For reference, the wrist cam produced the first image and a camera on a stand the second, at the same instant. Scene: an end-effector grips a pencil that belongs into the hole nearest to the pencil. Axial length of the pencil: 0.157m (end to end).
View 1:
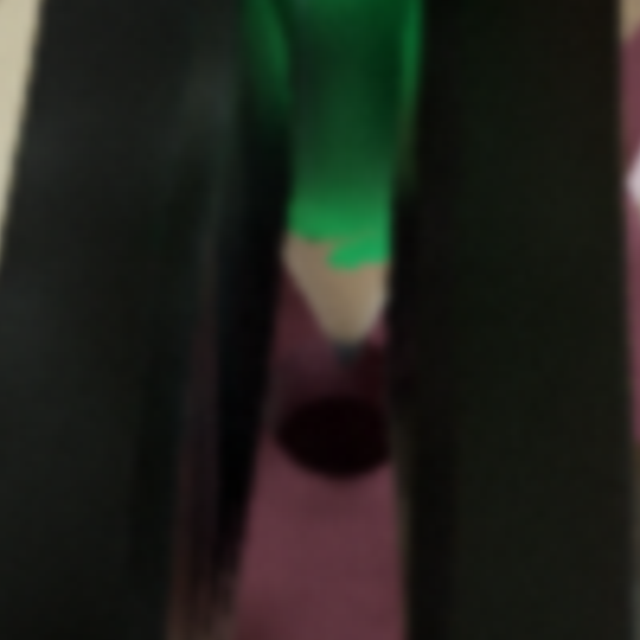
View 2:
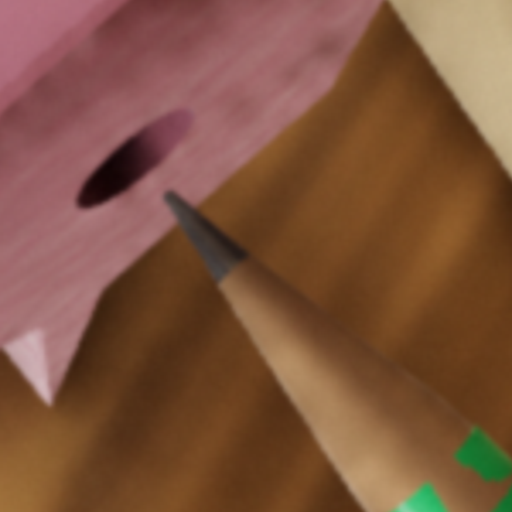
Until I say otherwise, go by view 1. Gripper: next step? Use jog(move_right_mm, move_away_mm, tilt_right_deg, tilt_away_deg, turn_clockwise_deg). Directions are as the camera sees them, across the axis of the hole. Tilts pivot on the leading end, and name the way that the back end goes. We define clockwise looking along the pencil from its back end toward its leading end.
jog(-0.4, -1.8, 1, -5, 0)

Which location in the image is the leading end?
[346, 362]

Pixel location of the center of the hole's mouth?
[339, 405]

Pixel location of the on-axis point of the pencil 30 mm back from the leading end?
[340, 101]

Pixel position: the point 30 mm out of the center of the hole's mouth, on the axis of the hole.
[342, 209]

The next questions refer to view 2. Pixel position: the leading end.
[165, 191]

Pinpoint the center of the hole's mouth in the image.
[136, 159]

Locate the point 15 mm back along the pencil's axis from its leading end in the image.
[344, 388]

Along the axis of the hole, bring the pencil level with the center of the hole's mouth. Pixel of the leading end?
[143, 164]

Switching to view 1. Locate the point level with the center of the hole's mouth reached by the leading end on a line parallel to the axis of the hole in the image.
[346, 373]

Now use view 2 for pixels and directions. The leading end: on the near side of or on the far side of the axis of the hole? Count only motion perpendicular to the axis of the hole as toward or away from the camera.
Far side

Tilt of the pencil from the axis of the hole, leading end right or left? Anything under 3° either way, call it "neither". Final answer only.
neither

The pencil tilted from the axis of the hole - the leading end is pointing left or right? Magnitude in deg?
Left, 2°
